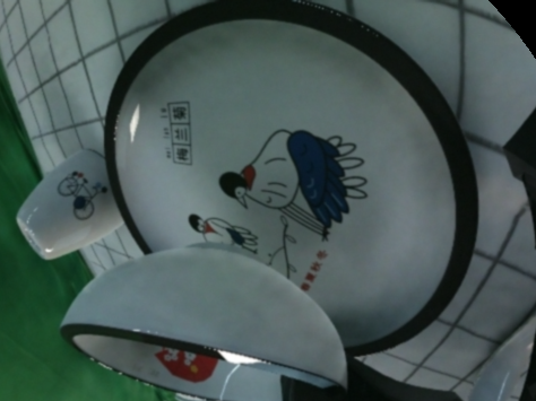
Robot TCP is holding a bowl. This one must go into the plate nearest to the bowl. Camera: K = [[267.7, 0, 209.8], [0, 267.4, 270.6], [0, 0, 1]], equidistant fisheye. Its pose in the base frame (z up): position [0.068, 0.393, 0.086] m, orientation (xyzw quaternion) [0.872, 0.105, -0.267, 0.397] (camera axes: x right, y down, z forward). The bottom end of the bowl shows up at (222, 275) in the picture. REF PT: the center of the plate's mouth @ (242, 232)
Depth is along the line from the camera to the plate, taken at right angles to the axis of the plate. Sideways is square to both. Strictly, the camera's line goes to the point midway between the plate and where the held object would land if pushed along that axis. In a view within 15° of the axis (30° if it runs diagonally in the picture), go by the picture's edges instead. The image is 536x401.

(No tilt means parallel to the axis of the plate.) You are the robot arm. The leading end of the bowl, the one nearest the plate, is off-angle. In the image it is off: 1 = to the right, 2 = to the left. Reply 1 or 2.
2
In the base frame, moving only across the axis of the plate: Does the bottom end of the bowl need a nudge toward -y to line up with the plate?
No
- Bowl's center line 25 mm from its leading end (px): (211, 323)
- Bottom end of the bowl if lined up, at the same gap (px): (227, 249)
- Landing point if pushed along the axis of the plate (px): (236, 258)
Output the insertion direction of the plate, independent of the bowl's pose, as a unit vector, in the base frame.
[0.00, 0.00, -1.00]
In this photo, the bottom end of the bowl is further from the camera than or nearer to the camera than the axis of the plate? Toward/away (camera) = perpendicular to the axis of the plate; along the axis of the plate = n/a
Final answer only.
Further
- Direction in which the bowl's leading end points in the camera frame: [0.22, -0.82, 0.53]
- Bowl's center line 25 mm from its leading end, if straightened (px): (191, 312)
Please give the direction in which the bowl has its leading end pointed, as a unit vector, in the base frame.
[-0.35, 0.14, -0.93]
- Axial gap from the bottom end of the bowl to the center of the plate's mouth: 1.33 cm
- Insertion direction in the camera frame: [0.55, -0.64, 0.54]
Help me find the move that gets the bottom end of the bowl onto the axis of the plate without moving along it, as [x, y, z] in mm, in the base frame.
[2.2, 18.1, 0.0]
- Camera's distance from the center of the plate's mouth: 12.1 cm
